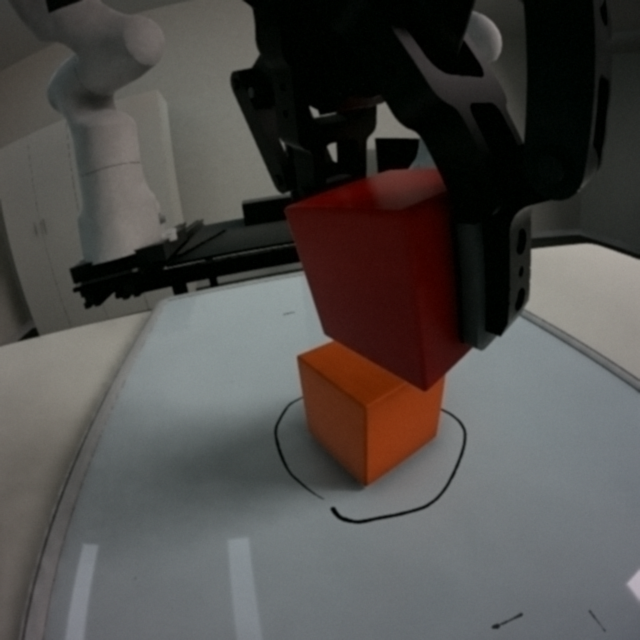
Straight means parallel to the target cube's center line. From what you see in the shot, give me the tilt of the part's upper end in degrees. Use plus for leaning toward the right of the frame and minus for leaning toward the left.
-8°
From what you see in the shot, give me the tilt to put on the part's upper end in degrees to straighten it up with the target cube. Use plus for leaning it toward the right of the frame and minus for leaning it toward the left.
8°
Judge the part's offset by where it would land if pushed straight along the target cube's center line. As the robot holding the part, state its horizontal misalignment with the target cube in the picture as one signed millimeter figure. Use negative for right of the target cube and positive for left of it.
-18 mm
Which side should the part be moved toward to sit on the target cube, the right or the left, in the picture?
left
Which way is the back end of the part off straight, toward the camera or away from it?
Toward the camera, by 7°.
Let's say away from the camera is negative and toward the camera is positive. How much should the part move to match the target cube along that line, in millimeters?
-18 mm
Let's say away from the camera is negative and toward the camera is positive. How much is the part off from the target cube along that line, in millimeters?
+18 mm
